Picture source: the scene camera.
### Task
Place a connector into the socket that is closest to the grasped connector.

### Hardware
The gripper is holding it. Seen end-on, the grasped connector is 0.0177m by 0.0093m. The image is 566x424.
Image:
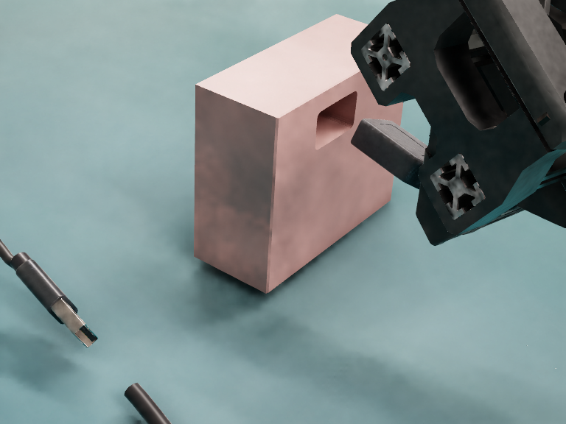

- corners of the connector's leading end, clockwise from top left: (361, 116), (392, 119), (379, 144), (347, 143)
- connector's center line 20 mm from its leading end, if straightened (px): (426, 153)
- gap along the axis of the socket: 0.0142 m
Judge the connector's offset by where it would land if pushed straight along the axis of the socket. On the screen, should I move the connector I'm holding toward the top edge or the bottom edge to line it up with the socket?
bottom
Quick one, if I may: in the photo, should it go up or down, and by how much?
Down, 0.7 mm
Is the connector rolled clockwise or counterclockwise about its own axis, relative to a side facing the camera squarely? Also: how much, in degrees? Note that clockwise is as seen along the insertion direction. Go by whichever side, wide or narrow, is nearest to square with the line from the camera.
counterclockwise, 17°
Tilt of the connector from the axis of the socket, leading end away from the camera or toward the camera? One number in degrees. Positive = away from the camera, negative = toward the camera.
+4
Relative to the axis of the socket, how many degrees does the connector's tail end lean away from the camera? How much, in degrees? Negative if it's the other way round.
-4
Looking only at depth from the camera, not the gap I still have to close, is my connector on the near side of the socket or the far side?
It's on the near side.
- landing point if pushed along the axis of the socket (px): (333, 116)
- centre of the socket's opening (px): (336, 120)
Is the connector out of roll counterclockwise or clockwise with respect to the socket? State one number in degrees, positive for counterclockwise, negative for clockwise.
-22
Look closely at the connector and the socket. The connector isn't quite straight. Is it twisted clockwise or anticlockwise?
clockwise
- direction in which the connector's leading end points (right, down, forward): [-0.66, -0.55, 0.51]
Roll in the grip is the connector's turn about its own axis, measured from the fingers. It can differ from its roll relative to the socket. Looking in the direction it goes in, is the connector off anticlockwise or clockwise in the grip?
clockwise
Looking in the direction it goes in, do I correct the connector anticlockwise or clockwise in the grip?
anticlockwise
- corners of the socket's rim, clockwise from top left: (317, 113), (357, 89), (353, 126), (314, 152)
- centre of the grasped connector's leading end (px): (370, 131)
